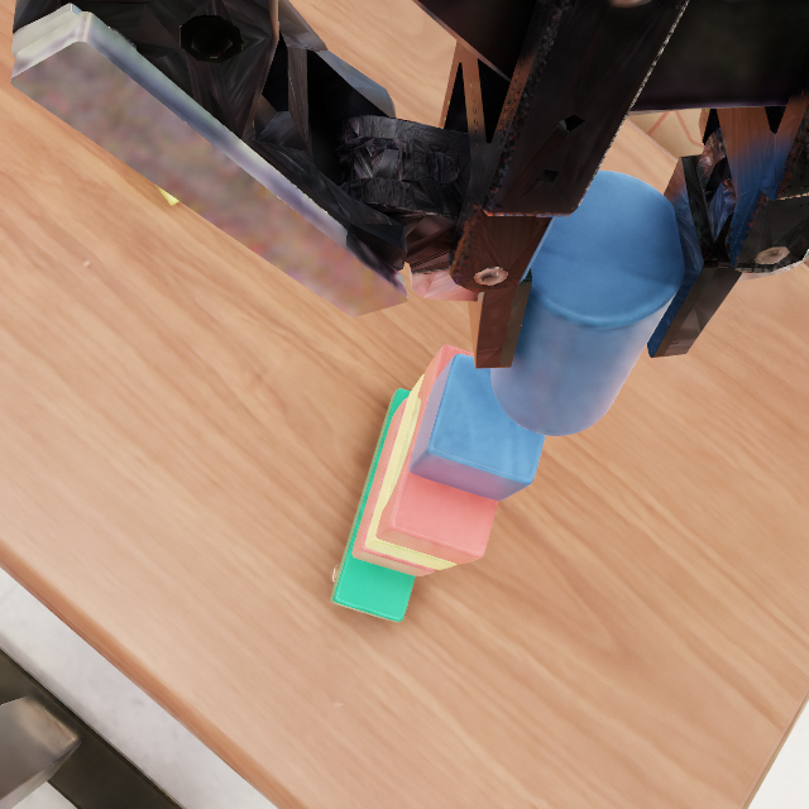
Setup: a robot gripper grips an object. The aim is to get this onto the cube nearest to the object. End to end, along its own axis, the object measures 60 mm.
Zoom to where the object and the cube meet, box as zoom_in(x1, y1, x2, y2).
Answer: zoom_in(290, 120, 740, 570)
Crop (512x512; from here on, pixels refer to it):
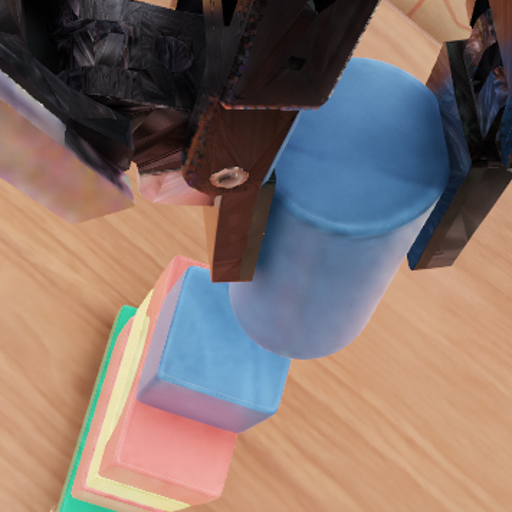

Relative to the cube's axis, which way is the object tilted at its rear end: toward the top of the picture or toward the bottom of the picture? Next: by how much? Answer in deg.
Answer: Up, 4°

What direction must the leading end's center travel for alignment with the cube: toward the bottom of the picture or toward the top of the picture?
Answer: Down

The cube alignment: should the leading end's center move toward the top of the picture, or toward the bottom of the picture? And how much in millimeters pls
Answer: Down, 3.3 mm

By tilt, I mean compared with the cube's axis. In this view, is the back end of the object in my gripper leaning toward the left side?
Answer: Yes

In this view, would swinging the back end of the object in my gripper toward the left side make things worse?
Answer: Yes

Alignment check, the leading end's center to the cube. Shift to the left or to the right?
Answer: Left

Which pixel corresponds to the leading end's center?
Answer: x=300, y=291

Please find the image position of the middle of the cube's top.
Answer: x=233, y=337

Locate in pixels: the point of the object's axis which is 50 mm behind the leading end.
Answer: x=343, y=176

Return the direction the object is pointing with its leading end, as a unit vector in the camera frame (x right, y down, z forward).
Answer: [0.03, 0.33, 0.94]

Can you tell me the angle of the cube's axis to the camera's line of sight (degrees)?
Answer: 22°

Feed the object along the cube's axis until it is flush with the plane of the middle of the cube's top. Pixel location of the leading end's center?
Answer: x=260, y=325

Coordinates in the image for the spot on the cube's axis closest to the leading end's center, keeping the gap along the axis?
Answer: x=270, y=305
